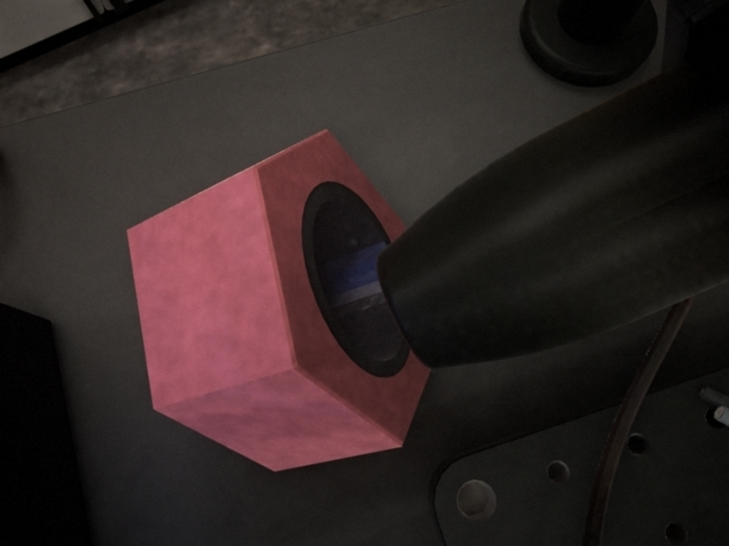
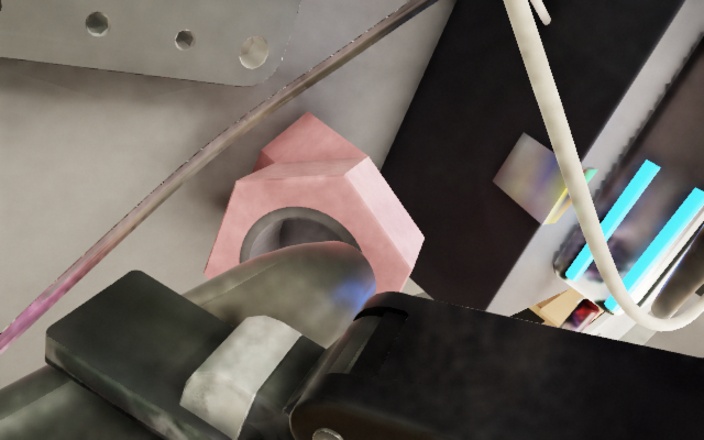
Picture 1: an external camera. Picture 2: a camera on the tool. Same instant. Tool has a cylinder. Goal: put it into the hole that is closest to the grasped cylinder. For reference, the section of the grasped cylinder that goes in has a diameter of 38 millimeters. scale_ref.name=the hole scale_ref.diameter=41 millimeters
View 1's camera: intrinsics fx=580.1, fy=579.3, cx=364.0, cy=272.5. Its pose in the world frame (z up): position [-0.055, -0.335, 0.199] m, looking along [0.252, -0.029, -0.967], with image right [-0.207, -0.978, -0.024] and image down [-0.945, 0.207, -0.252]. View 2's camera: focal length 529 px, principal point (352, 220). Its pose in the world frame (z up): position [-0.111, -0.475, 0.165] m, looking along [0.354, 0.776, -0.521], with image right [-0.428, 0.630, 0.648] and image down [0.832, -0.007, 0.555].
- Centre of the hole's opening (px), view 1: (363, 277)
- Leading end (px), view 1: (399, 313)
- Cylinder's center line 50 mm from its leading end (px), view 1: (641, 201)
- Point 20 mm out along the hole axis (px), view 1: (439, 250)
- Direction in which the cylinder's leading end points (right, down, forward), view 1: [-0.88, 0.43, 0.18]
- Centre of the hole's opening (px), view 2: (301, 272)
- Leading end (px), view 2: (344, 276)
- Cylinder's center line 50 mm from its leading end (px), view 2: (239, 353)
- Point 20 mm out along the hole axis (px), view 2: (281, 294)
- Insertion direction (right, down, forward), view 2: [0.24, -0.27, 0.93]
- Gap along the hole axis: 13.8 mm
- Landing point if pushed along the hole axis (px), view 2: (354, 261)
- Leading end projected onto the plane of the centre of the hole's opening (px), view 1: (342, 331)
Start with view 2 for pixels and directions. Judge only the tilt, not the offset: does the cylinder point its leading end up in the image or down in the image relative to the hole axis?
Up
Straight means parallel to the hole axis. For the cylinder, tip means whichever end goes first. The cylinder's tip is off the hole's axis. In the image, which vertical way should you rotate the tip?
Down
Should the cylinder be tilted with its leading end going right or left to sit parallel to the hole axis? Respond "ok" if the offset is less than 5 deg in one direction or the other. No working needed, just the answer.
Left
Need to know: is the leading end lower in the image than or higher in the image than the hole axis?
Higher
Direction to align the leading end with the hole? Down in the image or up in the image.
Down
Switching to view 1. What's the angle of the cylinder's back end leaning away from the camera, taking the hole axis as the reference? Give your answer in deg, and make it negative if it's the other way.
15.5
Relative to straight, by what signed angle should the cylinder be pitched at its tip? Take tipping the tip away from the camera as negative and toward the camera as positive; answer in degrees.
-15.5°
